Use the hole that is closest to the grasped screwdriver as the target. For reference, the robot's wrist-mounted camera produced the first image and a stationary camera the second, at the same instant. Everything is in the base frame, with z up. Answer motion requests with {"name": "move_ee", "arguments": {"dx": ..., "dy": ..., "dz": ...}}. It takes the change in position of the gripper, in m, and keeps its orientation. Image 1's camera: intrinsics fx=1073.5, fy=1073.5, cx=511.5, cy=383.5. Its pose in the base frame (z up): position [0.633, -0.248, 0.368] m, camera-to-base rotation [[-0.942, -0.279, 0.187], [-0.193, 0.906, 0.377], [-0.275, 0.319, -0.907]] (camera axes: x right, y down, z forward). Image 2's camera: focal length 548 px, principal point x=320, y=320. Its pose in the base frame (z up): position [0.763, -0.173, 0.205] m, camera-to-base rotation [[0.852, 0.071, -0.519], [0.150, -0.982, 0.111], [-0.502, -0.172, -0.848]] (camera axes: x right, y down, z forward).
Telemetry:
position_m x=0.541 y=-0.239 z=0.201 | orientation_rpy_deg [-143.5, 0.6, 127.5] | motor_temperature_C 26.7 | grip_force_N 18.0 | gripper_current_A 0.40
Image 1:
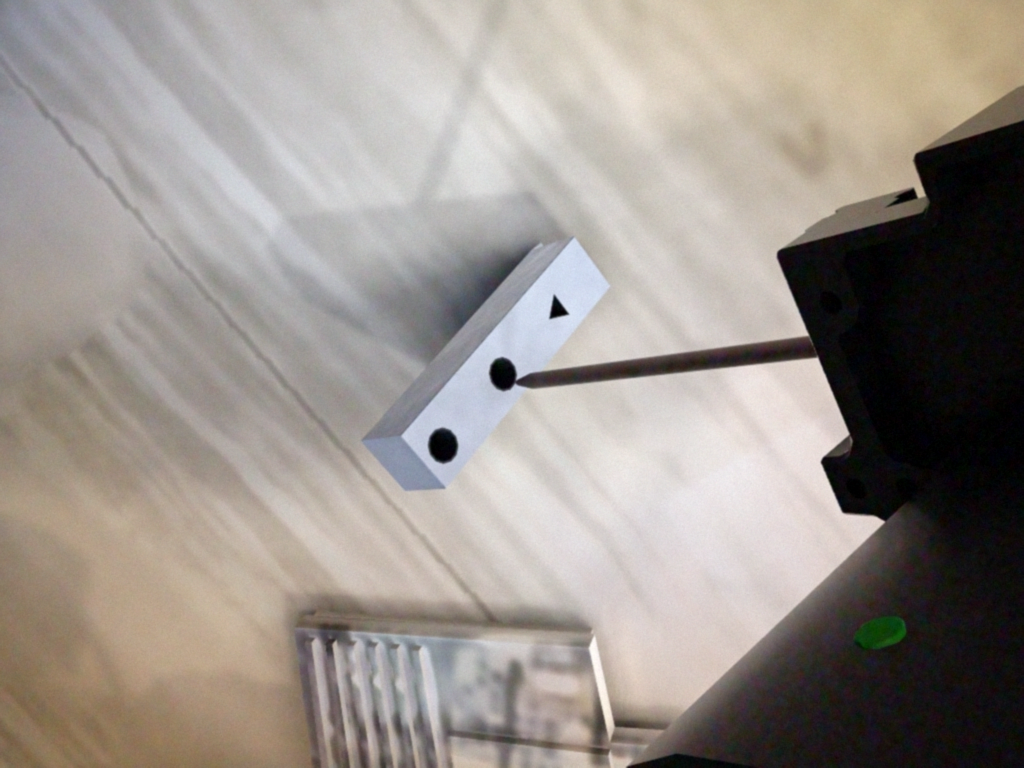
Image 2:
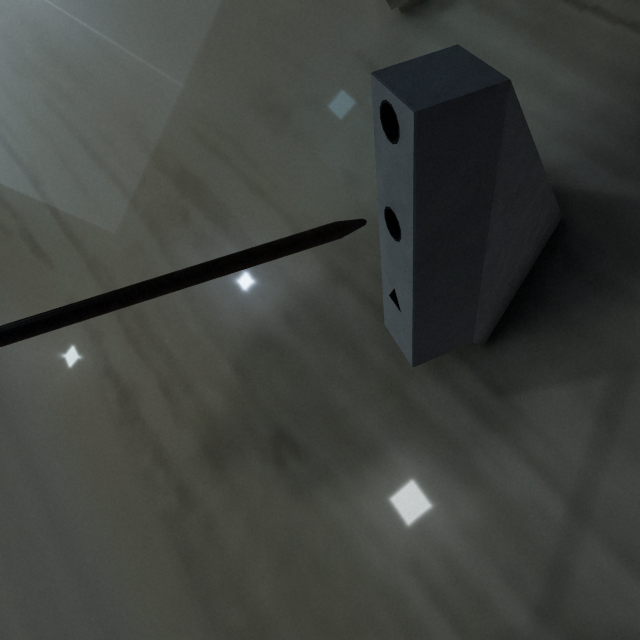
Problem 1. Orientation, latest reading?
[-143.5, 0.6, 127.5]
